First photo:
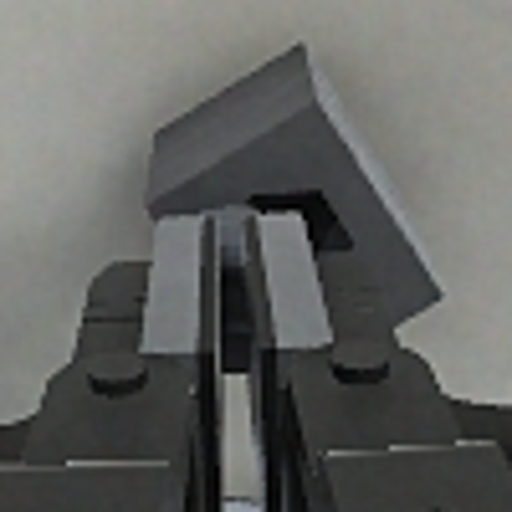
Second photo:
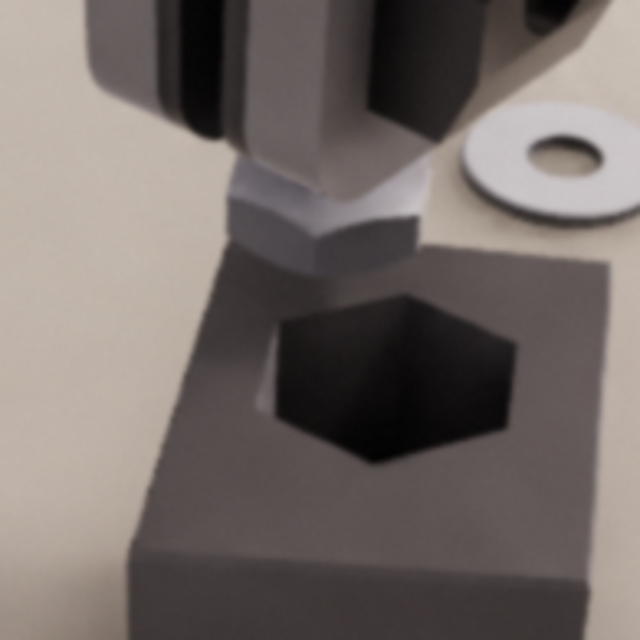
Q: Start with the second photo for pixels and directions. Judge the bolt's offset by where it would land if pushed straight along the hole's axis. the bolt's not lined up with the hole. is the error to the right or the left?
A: to the left
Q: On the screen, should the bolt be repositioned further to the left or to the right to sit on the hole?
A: It should be repositioned further to the right.
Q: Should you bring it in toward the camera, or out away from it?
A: In toward the camera
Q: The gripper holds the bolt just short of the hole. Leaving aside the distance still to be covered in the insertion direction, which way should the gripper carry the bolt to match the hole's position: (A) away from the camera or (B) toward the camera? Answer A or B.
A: B
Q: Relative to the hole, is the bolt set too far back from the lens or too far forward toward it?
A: Too far back from the lens, 6.5 mm.
